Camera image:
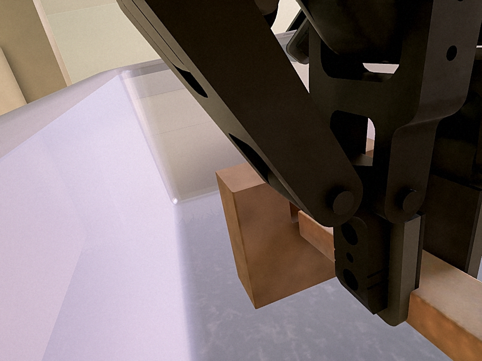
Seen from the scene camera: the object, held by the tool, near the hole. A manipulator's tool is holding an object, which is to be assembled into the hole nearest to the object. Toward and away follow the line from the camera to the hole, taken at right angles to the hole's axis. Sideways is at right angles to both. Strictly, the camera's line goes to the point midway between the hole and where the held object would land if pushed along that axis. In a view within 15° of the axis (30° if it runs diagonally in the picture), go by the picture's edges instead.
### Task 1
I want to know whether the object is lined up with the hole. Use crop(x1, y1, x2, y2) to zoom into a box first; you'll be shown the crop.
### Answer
crop(260, 150, 390, 280)
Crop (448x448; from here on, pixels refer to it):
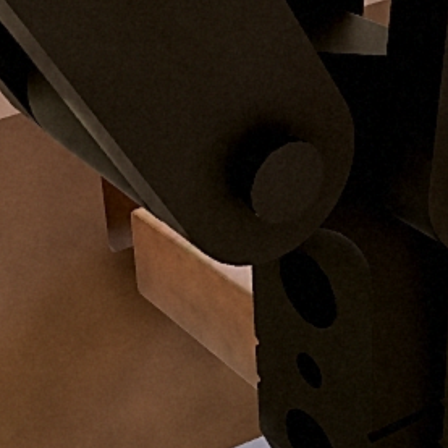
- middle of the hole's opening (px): (186,166)
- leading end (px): (193,229)
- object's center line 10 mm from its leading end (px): (241,263)
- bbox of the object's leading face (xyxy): [128, 166, 253, 292]
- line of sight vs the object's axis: 43°
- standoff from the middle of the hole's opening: 2 mm
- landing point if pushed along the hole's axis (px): (184,222)
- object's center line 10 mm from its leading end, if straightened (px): (237,266)
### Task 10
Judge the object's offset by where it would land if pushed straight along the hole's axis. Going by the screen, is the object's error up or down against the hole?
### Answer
The error is down on the screen.
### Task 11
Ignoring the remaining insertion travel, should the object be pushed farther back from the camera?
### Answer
No.
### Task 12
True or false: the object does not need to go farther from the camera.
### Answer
True
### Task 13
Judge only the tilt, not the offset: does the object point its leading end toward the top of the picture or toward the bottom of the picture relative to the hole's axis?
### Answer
down
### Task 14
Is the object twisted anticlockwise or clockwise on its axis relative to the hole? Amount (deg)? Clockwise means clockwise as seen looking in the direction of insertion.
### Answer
2° clockwise
